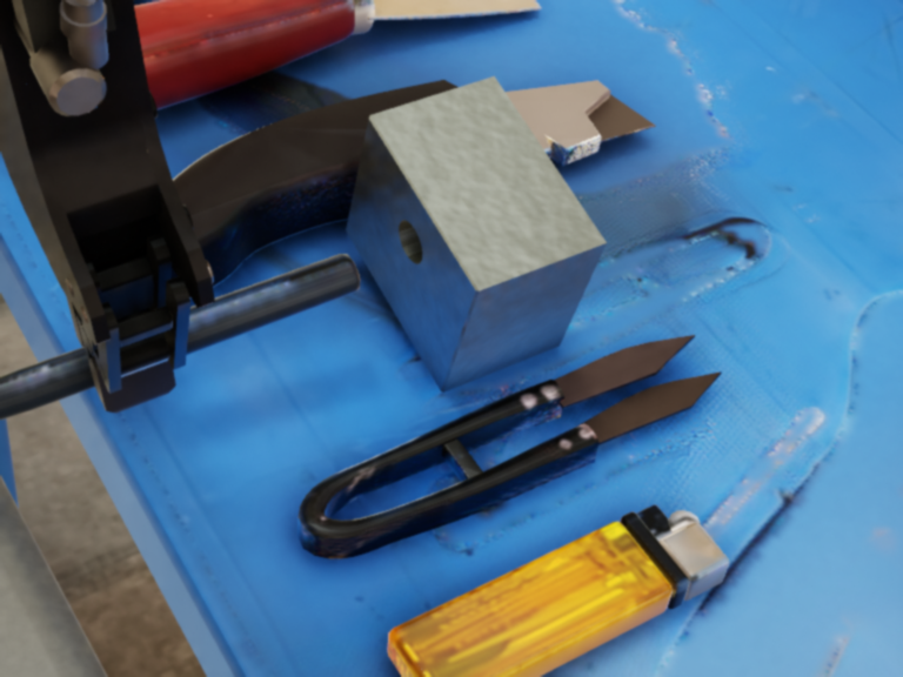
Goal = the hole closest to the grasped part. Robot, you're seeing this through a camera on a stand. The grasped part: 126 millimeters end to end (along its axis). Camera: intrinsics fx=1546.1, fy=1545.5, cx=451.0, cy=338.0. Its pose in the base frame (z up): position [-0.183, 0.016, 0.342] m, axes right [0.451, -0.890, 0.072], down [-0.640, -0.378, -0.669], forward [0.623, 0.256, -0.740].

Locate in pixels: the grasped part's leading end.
(354, 271)
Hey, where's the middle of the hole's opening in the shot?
(410, 242)
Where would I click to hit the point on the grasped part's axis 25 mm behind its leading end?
(263, 303)
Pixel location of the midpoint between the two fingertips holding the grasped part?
(129, 375)
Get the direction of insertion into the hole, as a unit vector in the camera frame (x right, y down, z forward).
[0.86, -0.33, 0.38]
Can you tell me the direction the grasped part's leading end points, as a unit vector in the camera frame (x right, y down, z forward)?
[0.90, -0.34, 0.26]
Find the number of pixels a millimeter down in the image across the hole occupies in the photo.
3.9
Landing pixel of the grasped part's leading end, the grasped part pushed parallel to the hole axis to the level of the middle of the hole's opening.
(402, 253)
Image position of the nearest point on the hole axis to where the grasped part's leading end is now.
(361, 259)
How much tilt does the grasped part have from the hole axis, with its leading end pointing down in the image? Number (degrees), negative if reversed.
0
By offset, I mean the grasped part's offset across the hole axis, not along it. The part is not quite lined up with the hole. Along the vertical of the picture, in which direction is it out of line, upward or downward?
Downward
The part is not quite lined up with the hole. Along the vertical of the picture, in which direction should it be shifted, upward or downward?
Upward
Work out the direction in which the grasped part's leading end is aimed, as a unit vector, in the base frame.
[0.79, -0.61, 0.10]
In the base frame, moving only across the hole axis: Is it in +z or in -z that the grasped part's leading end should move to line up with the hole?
+z
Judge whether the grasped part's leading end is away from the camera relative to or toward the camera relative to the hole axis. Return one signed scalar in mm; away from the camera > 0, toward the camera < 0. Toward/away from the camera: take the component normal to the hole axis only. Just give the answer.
+8
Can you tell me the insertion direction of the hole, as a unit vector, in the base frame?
[0.84, -0.54, 0.00]
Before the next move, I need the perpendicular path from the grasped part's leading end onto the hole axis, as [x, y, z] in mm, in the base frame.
[-1.8, -2.8, 7.1]
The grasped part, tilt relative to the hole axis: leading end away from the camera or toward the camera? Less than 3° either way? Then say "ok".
Toward
